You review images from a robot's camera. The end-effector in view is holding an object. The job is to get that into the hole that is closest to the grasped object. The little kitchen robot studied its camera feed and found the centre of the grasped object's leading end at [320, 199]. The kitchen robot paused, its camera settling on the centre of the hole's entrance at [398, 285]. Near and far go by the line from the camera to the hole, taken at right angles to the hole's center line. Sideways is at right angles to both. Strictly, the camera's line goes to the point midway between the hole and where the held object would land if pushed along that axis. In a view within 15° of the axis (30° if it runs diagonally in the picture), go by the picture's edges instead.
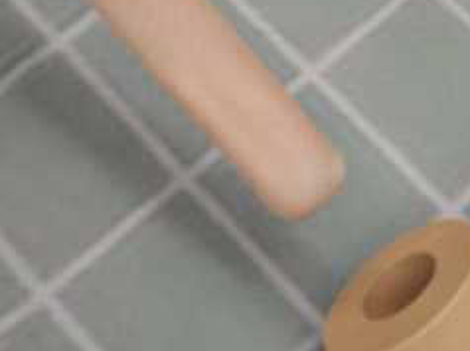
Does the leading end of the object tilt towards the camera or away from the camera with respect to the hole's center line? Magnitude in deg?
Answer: 6° towards
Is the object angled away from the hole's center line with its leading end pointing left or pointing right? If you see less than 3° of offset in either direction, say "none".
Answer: none
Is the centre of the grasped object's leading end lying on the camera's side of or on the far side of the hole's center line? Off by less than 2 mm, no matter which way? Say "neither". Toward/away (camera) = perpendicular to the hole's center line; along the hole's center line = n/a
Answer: far side
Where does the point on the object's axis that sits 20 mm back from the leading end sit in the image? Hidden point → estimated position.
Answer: [246, 113]
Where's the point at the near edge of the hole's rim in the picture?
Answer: [412, 302]
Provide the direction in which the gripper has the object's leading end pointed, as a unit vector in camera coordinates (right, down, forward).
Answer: [0.62, 0.75, 0.22]
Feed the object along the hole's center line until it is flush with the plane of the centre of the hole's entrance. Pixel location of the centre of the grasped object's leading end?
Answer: [386, 277]
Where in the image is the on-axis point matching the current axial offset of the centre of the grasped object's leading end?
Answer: [331, 205]
